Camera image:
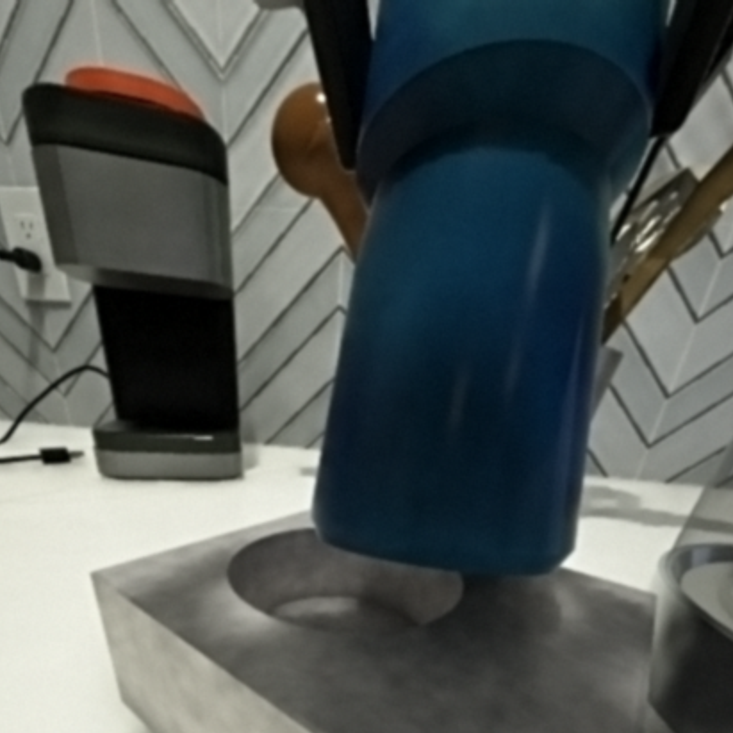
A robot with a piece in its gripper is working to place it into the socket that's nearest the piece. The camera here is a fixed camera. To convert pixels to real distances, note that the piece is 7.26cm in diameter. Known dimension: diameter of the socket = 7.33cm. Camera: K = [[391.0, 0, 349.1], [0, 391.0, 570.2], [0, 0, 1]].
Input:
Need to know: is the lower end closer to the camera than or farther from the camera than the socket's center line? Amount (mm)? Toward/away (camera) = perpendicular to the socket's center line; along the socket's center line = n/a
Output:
3.5 mm closer

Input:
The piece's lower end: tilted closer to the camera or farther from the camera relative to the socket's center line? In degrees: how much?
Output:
14° closer

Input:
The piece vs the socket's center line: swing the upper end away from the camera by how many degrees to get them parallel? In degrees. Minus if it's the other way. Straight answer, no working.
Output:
-14

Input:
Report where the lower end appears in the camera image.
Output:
(431, 547)

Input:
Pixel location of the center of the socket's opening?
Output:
(346, 566)

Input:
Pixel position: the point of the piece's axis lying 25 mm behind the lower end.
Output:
(444, 459)

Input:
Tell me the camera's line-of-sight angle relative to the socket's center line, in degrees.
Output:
65

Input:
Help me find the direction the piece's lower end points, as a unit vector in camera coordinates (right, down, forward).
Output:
[-0.11, 0.97, 0.22]

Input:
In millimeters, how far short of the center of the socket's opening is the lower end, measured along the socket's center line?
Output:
11.2 mm

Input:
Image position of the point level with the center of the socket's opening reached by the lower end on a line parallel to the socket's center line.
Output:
(425, 581)

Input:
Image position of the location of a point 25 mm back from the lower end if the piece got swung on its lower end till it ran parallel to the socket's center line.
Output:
(446, 460)
